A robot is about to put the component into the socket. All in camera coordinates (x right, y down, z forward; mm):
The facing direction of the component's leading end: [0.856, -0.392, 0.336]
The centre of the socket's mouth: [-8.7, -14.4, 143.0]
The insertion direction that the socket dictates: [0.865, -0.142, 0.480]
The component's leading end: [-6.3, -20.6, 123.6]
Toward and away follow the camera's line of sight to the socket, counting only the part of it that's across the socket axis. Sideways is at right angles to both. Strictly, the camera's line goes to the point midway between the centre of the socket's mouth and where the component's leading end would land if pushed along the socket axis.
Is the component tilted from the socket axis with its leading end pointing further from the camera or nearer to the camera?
Nearer
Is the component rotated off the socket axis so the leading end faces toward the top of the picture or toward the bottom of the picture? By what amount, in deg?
Up, 15°
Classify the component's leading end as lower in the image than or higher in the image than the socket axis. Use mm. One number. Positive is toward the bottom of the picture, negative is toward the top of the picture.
-8.5
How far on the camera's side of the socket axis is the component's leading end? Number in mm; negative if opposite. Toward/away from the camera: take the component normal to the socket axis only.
17.4
